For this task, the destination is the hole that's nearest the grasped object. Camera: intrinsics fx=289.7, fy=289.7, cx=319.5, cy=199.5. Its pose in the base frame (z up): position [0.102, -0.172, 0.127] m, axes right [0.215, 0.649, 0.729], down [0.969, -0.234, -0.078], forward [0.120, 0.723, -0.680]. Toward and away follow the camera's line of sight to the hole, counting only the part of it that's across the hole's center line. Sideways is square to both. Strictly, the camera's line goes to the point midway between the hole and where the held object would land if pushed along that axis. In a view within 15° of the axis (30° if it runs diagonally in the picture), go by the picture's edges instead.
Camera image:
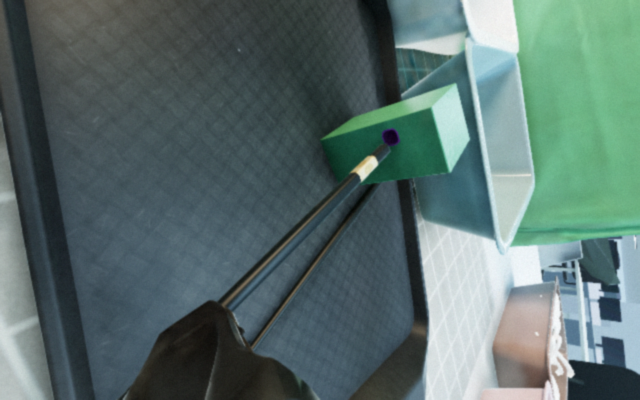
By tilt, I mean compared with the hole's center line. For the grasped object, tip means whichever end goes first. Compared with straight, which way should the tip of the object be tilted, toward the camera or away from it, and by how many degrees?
Away from the camera, 5°
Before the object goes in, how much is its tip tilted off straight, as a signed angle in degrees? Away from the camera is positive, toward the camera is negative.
-5°
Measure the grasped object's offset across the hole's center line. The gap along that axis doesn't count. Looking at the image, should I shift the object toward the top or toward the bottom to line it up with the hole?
Shift it toward the top of the image.
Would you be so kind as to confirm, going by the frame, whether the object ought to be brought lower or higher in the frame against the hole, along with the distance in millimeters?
Higher, 2.8 mm
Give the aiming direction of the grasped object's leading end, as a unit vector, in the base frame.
[-0.34, 0.94, 0.08]
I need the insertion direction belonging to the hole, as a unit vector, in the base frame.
[-0.30, 0.96, 0.00]
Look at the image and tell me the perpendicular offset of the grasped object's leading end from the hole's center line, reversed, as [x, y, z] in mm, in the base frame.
[-2.2, -0.7, -1.7]
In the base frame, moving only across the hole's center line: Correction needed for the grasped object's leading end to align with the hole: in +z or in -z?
-z
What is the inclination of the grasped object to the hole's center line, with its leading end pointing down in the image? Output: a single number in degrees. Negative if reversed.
-1
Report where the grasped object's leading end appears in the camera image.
(385, 148)
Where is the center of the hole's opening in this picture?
(390, 137)
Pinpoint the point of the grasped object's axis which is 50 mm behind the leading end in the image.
(342, 190)
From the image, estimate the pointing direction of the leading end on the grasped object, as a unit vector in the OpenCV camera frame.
[0.59, -0.56, 0.58]
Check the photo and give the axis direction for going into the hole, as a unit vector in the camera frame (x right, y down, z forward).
[0.56, -0.51, 0.66]
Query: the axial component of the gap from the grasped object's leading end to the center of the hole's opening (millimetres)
14.5 mm
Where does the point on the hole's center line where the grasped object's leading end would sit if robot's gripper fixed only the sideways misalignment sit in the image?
(381, 145)
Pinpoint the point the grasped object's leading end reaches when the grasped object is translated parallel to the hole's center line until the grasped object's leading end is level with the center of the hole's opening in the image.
(393, 140)
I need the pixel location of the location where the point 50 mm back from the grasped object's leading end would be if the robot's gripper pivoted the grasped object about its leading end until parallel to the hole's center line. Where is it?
(346, 185)
